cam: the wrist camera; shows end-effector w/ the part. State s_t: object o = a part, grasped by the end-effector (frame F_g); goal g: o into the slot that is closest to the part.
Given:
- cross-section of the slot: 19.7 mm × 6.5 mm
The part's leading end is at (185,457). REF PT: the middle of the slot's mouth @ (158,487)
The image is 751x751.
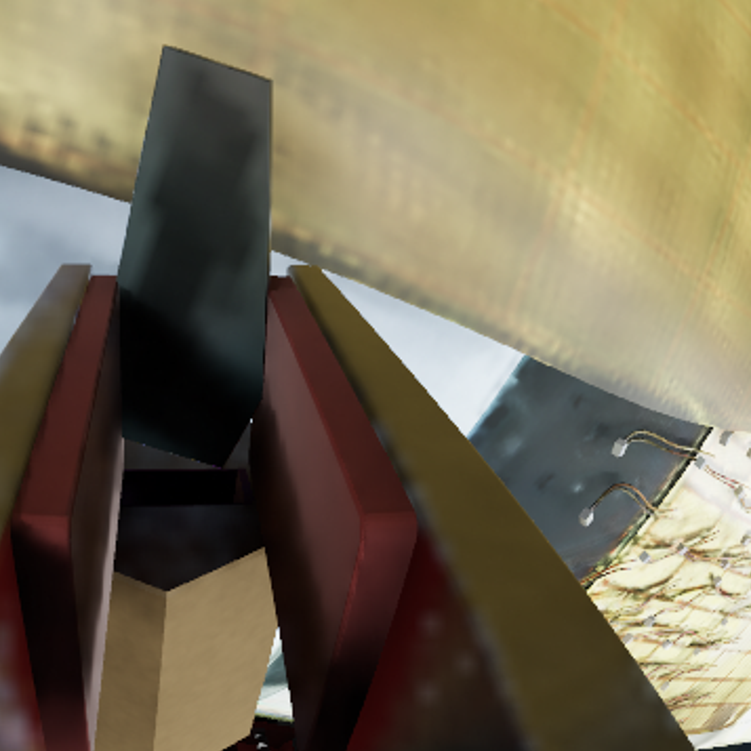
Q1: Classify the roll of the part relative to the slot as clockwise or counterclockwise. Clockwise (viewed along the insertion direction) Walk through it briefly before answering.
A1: Across its leading end, its midline runs from (142,449) to (229,464)
Matched to the slot, that would run from (141,457) to (229,456)
So it's rolled about 17° clockwise
So: Clockwise
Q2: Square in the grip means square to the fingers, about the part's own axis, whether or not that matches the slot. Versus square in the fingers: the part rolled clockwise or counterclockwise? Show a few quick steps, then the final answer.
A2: Across its leading end, its midline runs from (142,449) to (229,464)
Square in the fingers, that would run from (141,455) to (229,458)
So it's rolled about 14° clockwise
So: Clockwise
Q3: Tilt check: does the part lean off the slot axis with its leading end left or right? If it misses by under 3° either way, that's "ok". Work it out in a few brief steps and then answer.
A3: Leading end at (185,457)
30 mm back along its center line: (201,191)
If it were straight, that would be at (202,191)
The difference has a component of 0.3 px left
At about 10.54 px/mm, that's 0.3 / 10.54 = 0.0 mm
Its tail end leans asin(0.0 / 30) = 0° that way
So: ok
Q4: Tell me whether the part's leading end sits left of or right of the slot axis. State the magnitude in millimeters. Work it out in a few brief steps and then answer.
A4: Leading end at (185,457), slot at (158,487)
Gap along the axis ≈ 4.5 mm
Pushed straight in, it lands at (183,488)
Its miss has a component of 25.0 px right
Scale that way ≈ 8.64 px/mm
Offset = 25.0 / 8.64 = 2.9 mm
So: 2.9 mm right
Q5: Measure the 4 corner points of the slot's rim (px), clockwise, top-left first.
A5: (74,469), (237,469), (246,503), (71,503)
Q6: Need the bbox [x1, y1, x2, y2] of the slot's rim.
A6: [71, 469, 246, 503]
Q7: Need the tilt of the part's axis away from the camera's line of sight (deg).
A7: 55
